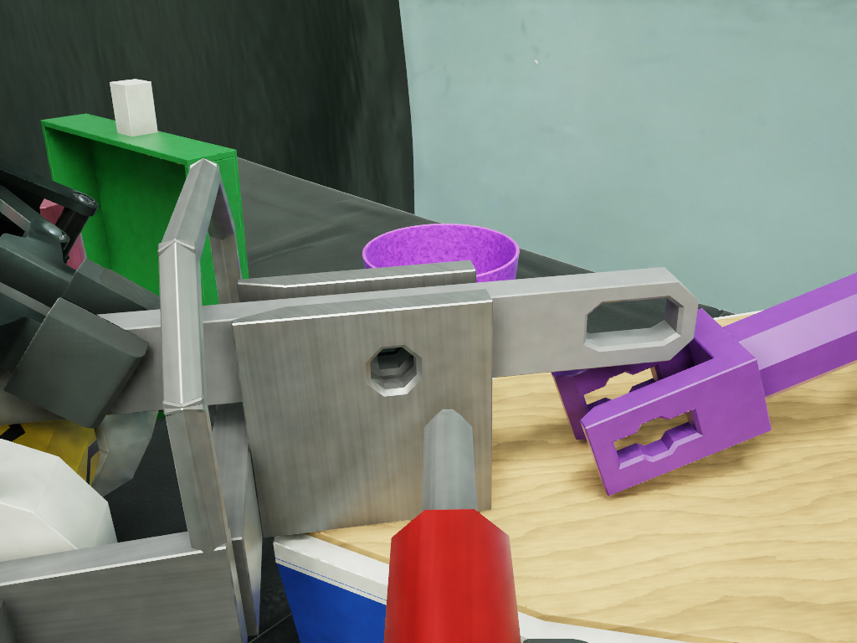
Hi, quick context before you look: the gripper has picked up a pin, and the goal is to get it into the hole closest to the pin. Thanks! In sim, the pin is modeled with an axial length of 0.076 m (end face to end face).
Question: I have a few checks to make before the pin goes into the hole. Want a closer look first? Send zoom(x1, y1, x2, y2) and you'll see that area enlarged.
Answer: zoom(330, 270, 580, 520)
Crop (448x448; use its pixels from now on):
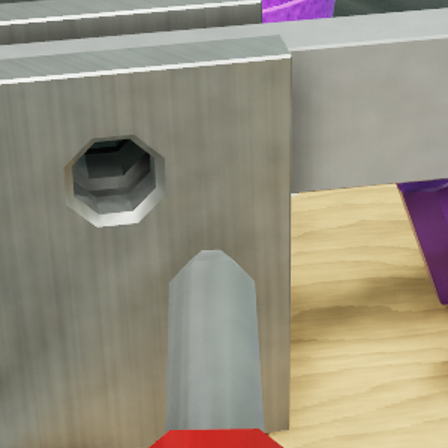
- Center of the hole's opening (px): [115, 180]
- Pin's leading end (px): [211, 266]
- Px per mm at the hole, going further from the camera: 7.9
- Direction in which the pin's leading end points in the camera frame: [0.01, -0.45, 0.89]
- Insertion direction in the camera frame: [-0.15, -0.43, 0.89]
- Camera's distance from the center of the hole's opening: 16.5 cm
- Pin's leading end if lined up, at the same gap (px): [141, 294]
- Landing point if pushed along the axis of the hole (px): [177, 156]
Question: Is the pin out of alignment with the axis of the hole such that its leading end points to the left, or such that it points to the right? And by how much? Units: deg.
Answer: Right, 9 deg
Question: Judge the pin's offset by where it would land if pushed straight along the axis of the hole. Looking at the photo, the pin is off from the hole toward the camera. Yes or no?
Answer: Yes
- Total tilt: 9 deg
